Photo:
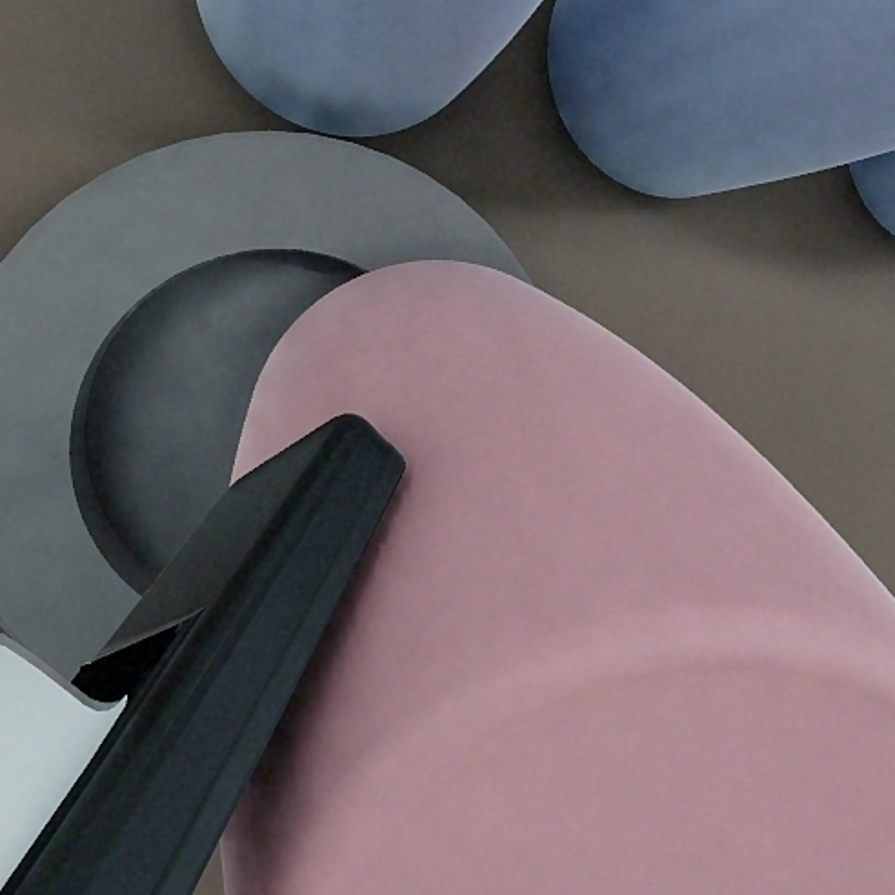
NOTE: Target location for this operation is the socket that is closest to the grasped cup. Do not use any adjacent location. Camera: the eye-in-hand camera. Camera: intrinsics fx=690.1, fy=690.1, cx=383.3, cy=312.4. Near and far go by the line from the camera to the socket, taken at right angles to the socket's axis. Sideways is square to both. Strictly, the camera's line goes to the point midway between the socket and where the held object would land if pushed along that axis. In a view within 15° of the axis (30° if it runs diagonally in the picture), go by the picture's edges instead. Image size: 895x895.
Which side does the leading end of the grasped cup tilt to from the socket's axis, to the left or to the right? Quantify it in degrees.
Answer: 7° right
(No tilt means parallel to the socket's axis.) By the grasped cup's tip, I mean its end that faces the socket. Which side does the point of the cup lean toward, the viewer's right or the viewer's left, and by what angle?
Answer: The viewer's right, 7°
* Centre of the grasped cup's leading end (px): [432, 444]
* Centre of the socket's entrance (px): [279, 446]
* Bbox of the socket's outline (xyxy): [69, 249, 468, 636]
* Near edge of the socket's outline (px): [183, 270]
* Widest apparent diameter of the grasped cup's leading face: 369 px
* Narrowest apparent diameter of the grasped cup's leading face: 350 px
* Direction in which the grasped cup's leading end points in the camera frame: [-0.07, -0.15, 0.99]
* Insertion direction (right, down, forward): [-0.18, -0.08, 0.98]
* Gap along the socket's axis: 0.0066 m
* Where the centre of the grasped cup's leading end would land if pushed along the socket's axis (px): [425, 436]
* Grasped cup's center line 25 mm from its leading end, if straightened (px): [468, 482]
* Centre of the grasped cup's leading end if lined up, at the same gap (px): [281, 455]
